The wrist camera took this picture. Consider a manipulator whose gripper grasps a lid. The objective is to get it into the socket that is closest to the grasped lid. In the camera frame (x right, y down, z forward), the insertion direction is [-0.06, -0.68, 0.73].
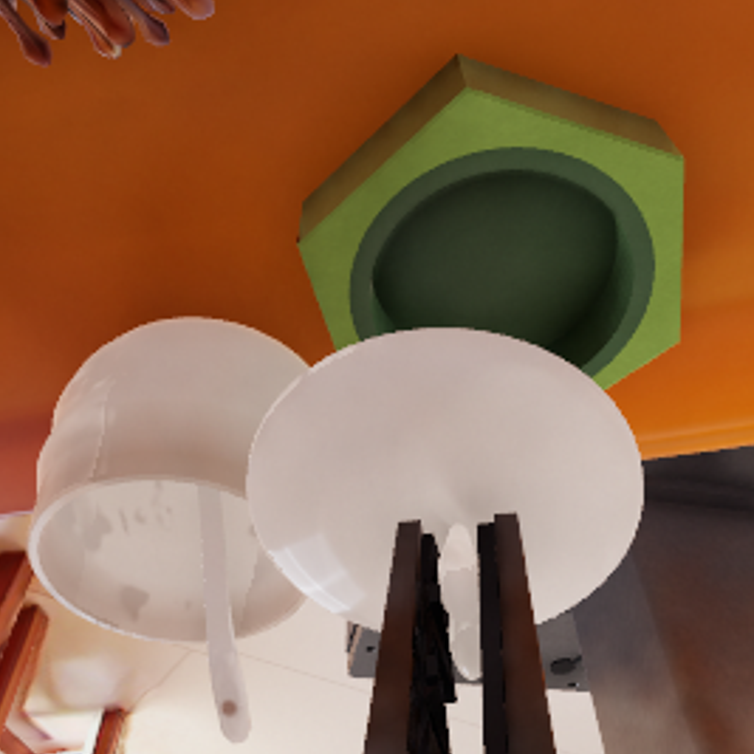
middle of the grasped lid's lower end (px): (443, 499)
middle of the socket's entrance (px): (501, 297)
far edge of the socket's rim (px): (515, 395)
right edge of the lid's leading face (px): (641, 474)
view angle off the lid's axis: 40°
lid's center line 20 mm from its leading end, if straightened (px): (452, 584)
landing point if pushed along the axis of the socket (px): (419, 269)
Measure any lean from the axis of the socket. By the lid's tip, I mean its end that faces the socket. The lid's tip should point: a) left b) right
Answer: a
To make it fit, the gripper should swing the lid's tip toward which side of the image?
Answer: Left
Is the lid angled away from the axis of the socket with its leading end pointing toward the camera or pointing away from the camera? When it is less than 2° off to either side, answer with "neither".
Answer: away
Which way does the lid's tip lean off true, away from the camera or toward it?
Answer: Away
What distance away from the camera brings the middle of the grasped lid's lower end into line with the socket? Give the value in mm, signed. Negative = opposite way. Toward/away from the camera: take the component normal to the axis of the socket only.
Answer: 14.2
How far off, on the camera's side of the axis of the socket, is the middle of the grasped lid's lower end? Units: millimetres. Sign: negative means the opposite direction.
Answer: 14.2
